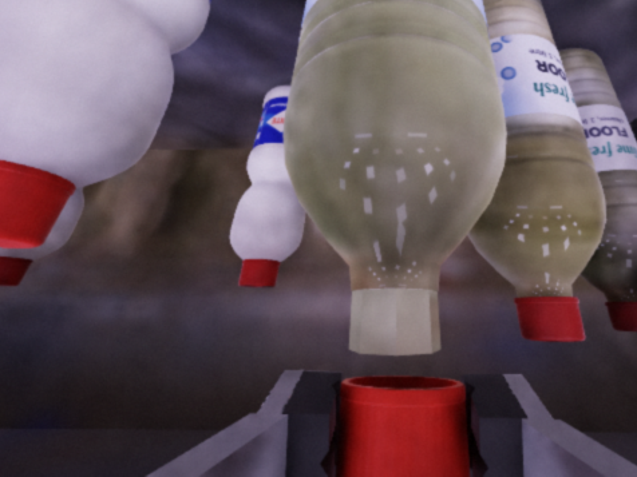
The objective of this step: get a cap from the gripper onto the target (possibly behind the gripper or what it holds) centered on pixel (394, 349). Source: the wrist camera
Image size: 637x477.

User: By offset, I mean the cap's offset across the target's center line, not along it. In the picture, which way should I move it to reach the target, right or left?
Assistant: left

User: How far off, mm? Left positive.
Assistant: -2.0 mm

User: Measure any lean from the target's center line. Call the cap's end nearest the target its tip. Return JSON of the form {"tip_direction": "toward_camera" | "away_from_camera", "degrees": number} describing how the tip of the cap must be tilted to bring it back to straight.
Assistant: {"tip_direction": "toward_camera", "degrees": 5}

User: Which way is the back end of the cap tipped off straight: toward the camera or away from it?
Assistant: The back end is tipped toward the camera.
